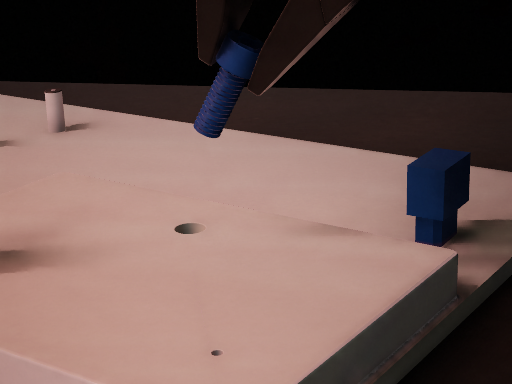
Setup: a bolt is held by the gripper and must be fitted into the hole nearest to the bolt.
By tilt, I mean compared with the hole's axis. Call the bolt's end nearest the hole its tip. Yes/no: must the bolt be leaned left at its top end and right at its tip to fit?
yes
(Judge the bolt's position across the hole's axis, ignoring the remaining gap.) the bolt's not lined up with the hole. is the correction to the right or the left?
to the left
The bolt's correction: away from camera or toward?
Away from the camera.
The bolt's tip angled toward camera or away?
away
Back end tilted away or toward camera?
toward
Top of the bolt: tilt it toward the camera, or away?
Away
